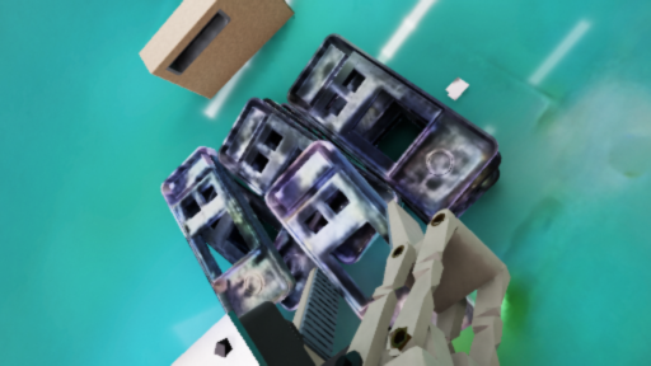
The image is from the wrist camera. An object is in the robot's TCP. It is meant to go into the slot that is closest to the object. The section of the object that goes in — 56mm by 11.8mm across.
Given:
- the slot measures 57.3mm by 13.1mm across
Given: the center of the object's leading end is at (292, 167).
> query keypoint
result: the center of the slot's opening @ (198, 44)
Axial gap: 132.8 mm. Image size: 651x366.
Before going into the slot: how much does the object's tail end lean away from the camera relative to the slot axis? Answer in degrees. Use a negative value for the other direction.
5

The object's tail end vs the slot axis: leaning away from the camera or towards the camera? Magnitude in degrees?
away, 5°

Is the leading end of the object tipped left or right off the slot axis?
left

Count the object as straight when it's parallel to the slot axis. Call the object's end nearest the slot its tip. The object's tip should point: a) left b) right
b

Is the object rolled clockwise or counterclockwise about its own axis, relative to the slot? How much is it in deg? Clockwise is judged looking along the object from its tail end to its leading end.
counterclockwise, 6°

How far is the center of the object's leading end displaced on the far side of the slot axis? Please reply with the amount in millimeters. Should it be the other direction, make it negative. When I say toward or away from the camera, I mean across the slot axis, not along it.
-15

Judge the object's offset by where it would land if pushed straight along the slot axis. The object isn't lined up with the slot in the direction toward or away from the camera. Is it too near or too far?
Too near

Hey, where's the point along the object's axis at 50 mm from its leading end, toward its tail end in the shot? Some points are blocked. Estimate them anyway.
(345, 228)

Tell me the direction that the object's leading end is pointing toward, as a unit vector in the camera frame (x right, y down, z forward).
[-0.65, -0.74, 0.17]

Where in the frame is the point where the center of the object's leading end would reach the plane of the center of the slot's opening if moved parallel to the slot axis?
(196, 26)

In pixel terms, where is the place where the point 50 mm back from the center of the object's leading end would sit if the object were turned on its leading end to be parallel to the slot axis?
(338, 233)
